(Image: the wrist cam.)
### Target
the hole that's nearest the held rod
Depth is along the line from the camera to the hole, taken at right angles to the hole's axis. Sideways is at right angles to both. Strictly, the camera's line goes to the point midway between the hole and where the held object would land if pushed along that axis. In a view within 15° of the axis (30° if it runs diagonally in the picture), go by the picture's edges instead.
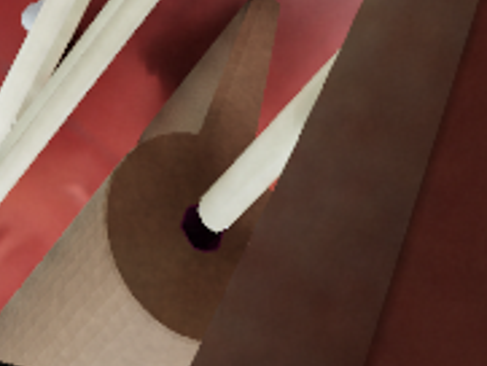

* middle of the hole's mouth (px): (202, 227)
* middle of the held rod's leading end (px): (214, 212)
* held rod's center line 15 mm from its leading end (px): (274, 149)
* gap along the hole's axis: 6.8 mm
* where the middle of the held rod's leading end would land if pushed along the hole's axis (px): (190, 239)
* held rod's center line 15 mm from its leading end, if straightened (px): (273, 147)
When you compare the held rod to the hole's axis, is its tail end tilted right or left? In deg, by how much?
right, 1°
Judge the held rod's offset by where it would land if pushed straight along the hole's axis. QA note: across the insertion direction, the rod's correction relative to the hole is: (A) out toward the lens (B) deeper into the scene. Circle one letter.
B
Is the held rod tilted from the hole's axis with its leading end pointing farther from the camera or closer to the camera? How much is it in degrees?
0°
